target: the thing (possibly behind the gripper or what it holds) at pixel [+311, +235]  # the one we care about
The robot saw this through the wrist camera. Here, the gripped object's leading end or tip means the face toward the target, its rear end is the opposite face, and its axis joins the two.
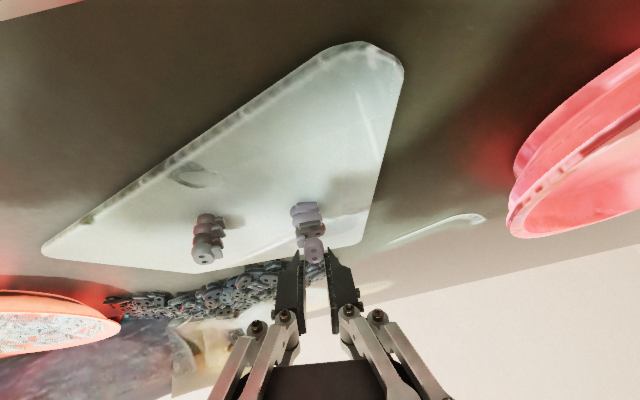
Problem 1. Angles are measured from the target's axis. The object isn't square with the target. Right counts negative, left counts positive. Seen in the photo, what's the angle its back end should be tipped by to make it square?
-5°
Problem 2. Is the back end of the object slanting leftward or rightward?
It slants leftward.
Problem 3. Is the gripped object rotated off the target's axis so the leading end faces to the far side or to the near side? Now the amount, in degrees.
16° to the far side
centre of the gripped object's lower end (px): (313,246)
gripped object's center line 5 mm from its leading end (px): (313,252)
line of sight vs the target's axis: 65°
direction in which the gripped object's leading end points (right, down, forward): [-0.08, -0.66, 0.74]
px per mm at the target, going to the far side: 0.6
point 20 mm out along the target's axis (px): (316,261)
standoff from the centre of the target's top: 8.8 mm
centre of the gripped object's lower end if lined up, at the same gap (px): (313,246)
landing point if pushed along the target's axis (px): (311,235)
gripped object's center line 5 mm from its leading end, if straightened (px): (314,253)
